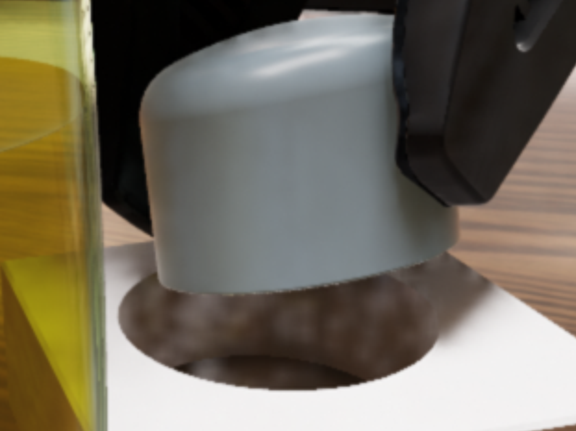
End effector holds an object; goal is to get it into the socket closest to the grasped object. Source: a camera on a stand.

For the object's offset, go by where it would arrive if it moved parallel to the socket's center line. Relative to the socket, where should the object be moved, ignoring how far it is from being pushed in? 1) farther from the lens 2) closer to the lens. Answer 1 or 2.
2
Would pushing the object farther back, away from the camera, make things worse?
Yes
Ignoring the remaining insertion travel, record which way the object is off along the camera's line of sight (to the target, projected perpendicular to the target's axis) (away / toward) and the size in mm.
Away, 3.5 mm
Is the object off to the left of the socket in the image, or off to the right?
It's off to the right.
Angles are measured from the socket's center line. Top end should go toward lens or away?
toward
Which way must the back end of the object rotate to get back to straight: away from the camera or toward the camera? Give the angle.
Toward the camera, 11°
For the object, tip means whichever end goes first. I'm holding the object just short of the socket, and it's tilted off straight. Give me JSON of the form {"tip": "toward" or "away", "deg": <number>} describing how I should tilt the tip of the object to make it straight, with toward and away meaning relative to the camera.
{"tip": "away", "deg": 11}
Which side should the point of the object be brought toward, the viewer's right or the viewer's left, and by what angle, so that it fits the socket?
The viewer's left, 11°
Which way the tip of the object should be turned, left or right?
It should be turned to the left.
